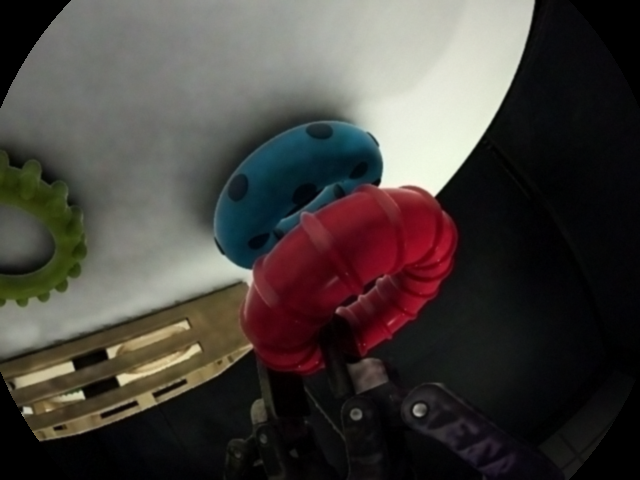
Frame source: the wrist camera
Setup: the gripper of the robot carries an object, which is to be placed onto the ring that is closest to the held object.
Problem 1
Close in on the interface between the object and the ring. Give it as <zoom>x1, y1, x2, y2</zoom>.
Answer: <zoom>130, 50, 470, 390</zoom>
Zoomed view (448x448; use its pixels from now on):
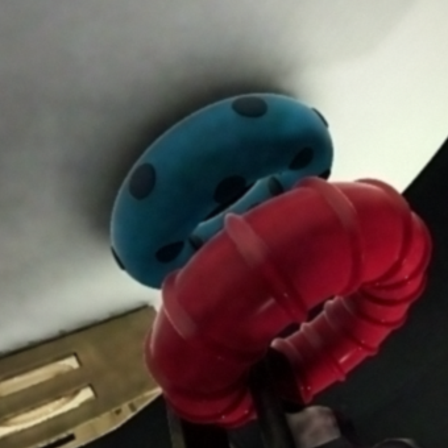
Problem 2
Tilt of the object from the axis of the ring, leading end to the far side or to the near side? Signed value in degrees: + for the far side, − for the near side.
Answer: 25
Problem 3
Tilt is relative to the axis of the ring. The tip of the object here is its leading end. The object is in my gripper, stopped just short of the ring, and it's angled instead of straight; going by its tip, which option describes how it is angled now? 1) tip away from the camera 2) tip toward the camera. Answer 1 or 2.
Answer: 1
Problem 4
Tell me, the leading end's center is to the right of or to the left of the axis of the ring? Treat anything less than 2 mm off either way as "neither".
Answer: Left
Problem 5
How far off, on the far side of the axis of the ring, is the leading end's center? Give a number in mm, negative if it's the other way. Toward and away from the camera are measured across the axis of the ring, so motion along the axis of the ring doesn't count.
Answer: -8
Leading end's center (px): (279, 290)
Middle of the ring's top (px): (251, 231)
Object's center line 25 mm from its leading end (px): (321, 347)
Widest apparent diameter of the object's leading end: 238 px
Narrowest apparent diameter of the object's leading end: 137 px
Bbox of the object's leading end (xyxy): [159, 184, 371, 362]
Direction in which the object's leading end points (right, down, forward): [-0.44, -0.61, 0.66]
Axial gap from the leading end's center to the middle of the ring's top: 26 mm
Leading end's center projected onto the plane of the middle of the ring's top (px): (237, 232)
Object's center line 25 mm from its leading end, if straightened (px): (323, 351)
